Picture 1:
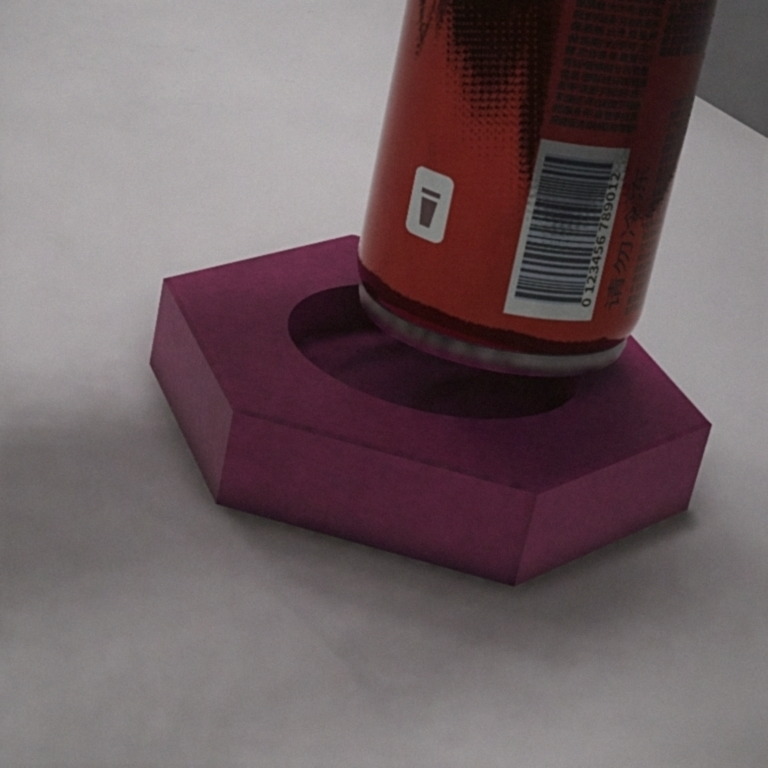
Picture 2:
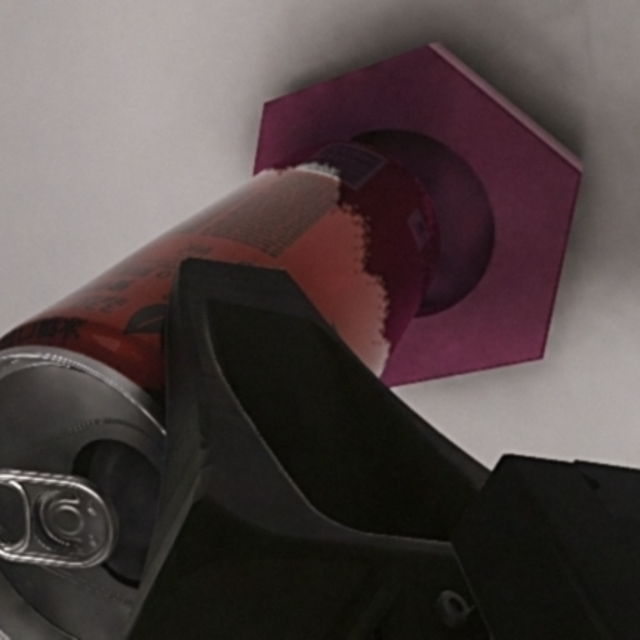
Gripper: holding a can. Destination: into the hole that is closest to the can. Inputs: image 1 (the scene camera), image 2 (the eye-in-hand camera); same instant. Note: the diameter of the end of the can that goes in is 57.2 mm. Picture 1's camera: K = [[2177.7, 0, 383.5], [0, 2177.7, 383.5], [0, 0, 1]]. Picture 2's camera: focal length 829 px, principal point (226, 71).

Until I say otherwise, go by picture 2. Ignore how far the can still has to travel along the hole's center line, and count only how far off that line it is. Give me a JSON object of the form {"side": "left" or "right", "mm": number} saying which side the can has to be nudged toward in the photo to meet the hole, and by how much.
{"side": "right", "mm": 12.0}

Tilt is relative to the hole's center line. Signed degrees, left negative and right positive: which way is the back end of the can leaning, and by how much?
-2°

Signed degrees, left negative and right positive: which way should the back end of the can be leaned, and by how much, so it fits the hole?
+2°

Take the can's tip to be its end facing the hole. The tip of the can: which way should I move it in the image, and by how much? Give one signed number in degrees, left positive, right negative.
2°

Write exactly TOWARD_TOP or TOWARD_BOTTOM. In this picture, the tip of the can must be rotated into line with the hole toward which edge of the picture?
TOWARD_BOTTOM

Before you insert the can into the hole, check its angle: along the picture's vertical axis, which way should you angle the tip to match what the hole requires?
Down

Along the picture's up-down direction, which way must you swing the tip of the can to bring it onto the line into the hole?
Downward
